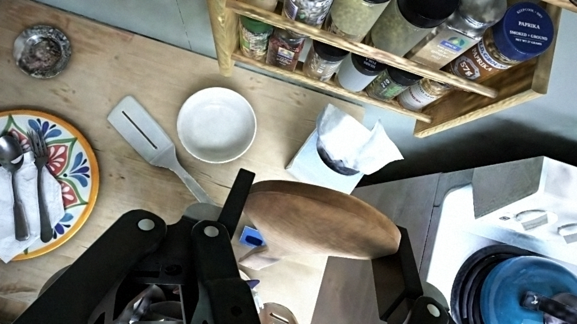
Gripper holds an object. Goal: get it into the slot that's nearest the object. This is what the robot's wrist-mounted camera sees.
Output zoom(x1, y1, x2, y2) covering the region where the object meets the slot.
zoom(190, 210, 290, 310)
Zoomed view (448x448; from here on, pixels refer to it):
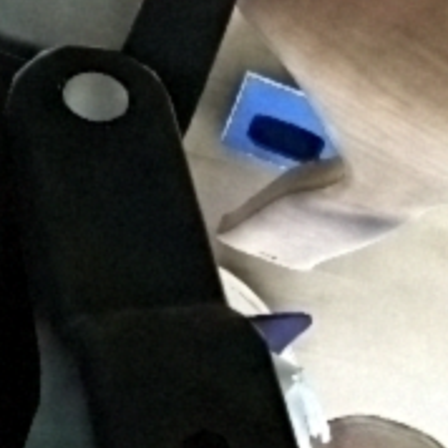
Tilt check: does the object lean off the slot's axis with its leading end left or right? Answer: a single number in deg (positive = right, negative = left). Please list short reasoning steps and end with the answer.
Leading end at (263, 243)
50 mm back along its center line: (285, 230)
If it were straight, that would be at (268, 276)
The difference has a component of 17.4 px right
At about 4.27 px/mm, that's 17.4 / 4.27 = 4.1 mm
Its tail end leans asin(4.1 / 50) = 5° that way, so its leading end points left
So: -5
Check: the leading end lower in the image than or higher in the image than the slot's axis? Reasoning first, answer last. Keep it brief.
Leading end at (263, 243), slot at (285, 139)
Gap along the axis ≈ 229.5 mm
Pushed straight in, it lands at (249, 155)
Its miss has a component of 15.5 px down in the image
Scale that way ≈ 2.49 px/mm
Offset = 15.5 / 2.49 = 6.2 mm
So: lower
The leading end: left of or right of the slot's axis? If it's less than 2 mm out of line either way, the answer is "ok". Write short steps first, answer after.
Leading end at (263, 243), slot at (285, 139)
Gap along the axis ≈ 229.5 mm
Pushed straight in, it lands at (249, 155)
Its miss has a component of 35.4 px left
Scale that way ≈ 2.45 px/mm
Offset = 35.4 / 2.45 = 14.4 mm
So: left
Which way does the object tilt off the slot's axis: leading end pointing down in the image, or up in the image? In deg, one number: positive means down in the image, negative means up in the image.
12
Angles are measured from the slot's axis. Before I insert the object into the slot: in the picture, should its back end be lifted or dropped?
Dropped
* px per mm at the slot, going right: 2.4
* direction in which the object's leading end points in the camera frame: [-0.21, 0.33, 0.92]
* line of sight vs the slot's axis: 6°
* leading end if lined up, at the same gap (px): (317, 217)
